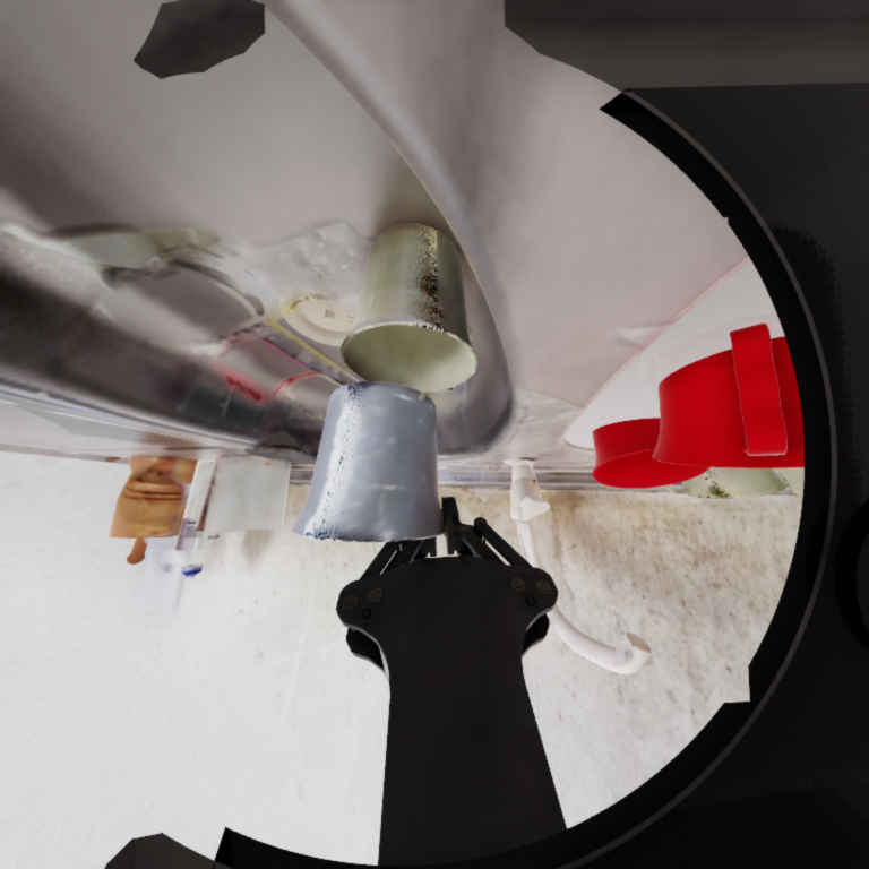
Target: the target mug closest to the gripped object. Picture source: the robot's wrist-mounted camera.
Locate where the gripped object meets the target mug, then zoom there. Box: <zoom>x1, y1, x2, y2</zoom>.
<zoom>200, 210, 550, 560</zoom>
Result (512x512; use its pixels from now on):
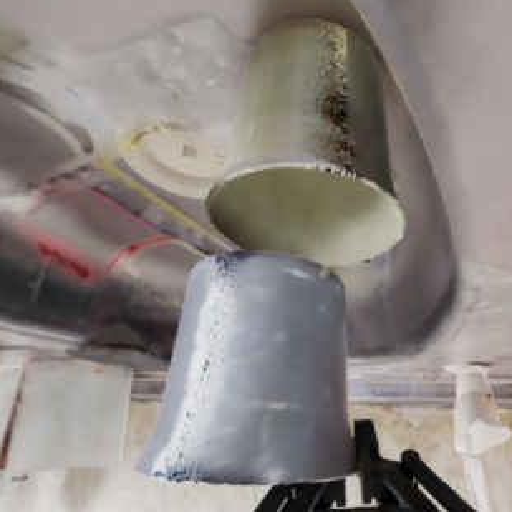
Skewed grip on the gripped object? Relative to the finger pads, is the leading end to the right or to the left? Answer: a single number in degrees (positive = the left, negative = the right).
-6
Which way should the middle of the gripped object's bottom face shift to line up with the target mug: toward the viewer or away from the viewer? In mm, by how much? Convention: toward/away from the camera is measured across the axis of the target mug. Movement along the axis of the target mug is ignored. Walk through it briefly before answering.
Leading end at (271, 274), target mug at (307, 228)
Gap along the axis ≈ 19.6 mm
Pushed straight on, it lands at (274, 236)
Its miss has a component of 11.5 px away from the viewer
Scale that way ≈ 1.02 px/mm
Offset = 11.5 / 1.02 = 11.3 mm
Answer: Toward, 11.3 mm
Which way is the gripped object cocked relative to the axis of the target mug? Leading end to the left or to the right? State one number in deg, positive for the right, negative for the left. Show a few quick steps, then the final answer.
Leading end at (271, 274)
50 mm back along its center line: (263, 382)
If it were straight, that would be at (262, 381)
The difference has a component of 0.4 px to the right
At about 2.33 px/mm, that's 0.4 / 2.33 = 0.2 mm
Its back end leans asin(0.2 / 50) = 0° that way
Answer: 0
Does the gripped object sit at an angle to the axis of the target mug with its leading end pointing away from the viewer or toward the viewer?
Toward
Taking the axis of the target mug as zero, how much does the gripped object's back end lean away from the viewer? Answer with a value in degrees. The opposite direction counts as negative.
2
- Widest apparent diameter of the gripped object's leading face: 136 px
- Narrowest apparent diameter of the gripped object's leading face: 45 px
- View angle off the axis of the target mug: 61°
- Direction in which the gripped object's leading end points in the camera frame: [0.03, -0.98, 0.21]
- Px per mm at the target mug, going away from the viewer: 1.1
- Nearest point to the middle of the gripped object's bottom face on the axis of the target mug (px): (305, 268)
